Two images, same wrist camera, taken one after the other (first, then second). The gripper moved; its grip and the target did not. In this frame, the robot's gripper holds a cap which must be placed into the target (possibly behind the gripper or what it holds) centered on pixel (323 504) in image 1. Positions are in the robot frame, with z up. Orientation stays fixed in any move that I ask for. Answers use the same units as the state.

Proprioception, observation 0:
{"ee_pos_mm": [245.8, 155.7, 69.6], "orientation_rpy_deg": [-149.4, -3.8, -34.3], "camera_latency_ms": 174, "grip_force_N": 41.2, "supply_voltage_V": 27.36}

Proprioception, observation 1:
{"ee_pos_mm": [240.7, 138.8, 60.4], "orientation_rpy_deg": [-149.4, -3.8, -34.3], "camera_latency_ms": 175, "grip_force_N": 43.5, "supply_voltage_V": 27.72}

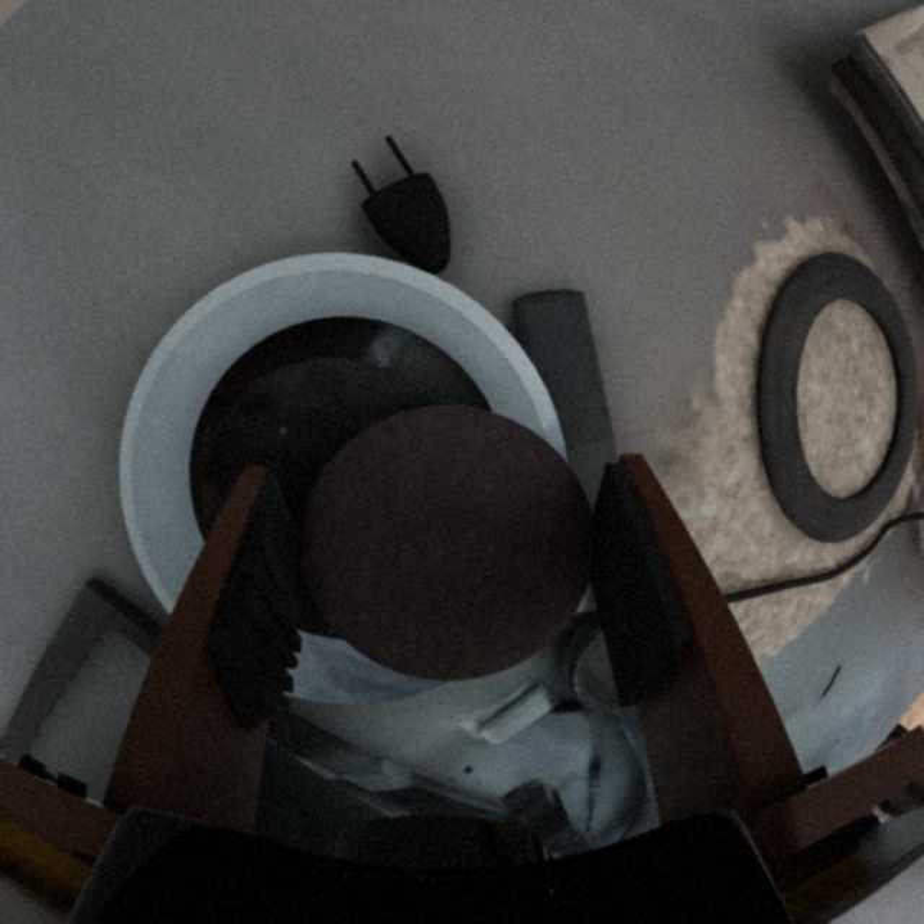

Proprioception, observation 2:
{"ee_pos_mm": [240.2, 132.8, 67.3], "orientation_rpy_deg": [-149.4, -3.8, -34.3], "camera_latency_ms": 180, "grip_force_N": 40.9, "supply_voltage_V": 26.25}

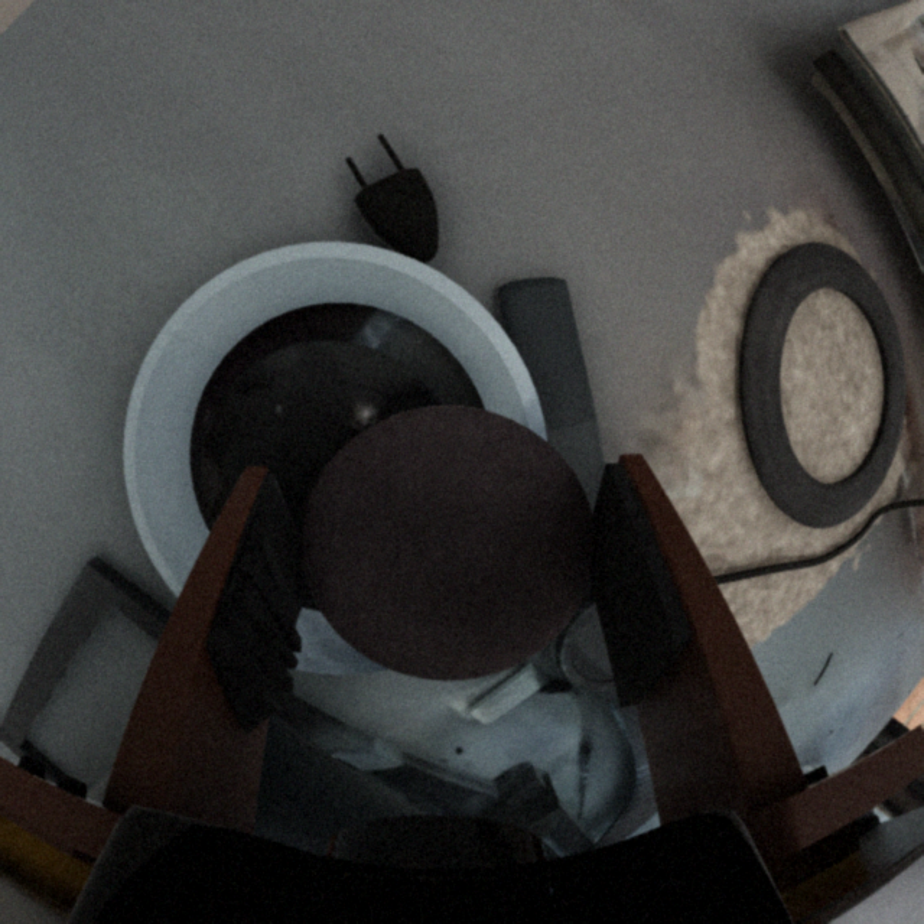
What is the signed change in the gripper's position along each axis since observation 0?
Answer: [-5.6, -22.9, -2.3]
